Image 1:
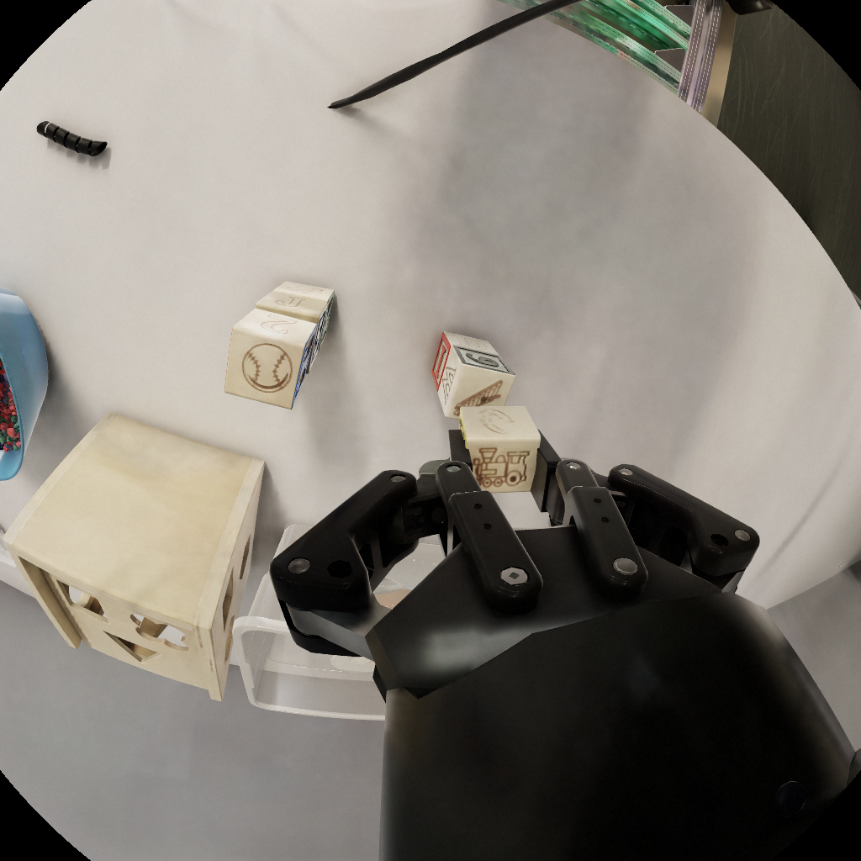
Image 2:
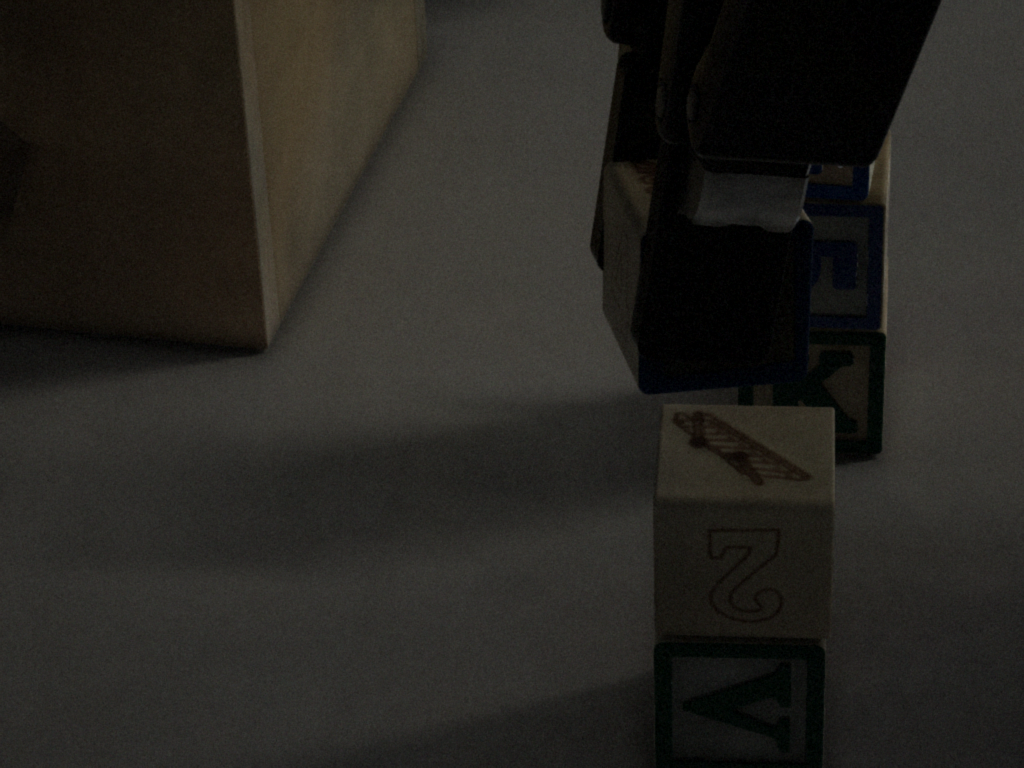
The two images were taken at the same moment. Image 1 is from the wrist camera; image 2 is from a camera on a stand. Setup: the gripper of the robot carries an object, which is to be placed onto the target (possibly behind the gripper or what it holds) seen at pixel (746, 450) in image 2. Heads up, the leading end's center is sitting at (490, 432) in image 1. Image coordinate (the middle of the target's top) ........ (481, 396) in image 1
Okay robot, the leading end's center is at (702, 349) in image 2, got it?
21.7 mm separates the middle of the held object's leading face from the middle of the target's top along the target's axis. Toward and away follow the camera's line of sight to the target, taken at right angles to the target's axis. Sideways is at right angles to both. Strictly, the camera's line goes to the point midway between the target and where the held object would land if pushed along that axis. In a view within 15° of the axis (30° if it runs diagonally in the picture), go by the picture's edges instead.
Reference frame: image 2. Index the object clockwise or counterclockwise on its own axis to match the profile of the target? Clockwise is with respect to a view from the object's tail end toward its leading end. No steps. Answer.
Clockwise

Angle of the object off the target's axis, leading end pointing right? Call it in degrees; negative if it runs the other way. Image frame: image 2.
-1

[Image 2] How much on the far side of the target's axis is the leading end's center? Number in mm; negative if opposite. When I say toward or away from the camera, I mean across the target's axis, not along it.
-1.7

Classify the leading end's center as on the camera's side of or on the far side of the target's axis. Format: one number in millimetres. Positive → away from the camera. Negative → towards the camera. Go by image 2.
-1.7

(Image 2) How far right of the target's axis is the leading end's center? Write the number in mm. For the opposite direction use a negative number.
-7.3

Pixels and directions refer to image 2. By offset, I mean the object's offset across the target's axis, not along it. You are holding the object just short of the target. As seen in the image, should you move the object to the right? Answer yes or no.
Yes

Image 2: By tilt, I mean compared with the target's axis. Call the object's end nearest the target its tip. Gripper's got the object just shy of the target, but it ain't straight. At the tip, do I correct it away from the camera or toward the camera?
Away

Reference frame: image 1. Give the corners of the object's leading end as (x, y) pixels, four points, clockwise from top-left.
(459, 405), (524, 404), (518, 456), (458, 458)

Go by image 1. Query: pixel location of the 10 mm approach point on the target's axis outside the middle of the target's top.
(485, 406)

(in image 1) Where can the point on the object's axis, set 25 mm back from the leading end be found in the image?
(500, 461)

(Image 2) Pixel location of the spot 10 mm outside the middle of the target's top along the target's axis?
(746, 402)

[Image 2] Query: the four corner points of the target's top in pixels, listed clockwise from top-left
(660, 400), (836, 403), (836, 503), (651, 499)

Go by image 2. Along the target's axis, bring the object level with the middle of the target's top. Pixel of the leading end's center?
(702, 456)

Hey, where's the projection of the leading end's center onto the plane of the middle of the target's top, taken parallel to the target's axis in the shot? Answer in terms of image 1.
(480, 409)
